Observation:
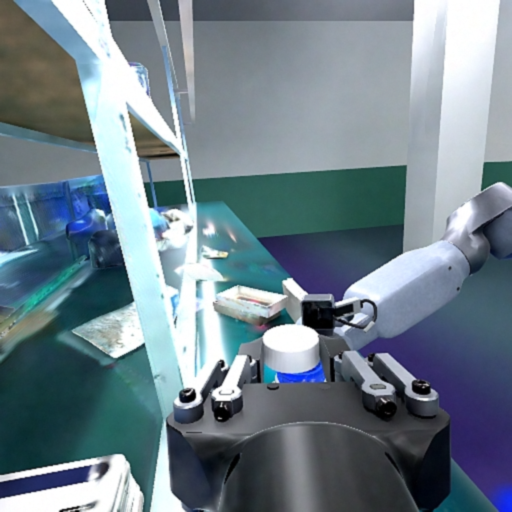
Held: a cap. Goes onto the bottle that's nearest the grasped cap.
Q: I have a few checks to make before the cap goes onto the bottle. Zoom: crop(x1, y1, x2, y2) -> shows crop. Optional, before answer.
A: crop(230, 280, 350, 400)
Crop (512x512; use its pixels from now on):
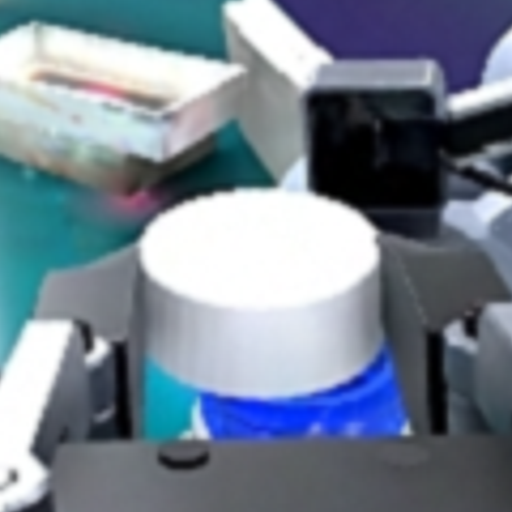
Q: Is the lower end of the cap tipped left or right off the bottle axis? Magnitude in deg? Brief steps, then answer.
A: Lower end at [262, 331]
10 mm back along its center line: [259, 271]
If it were straight, that would be at [260, 271]
The difference has a component of 0.3 px left
At about 6.68 px/mm, that's 0.3 / 6.68 = 0.0 mm
Its tail end leans asin(0.0 / 10) = 0° that way
Final answer: 0°
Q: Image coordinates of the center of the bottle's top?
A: [301, 349]
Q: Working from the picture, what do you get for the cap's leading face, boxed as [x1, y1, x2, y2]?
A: [142, 272, 385, 400]
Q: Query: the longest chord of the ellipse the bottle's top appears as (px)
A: 198
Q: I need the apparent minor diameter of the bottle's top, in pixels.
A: 108
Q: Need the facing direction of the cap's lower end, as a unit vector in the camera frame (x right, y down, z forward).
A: [0.06, 0.97, 0.23]
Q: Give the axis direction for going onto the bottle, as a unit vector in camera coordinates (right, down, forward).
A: [0.06, 0.97, 0.25]
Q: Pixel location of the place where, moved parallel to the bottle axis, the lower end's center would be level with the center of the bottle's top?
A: [263, 355]
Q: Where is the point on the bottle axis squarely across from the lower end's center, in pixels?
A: [300, 324]
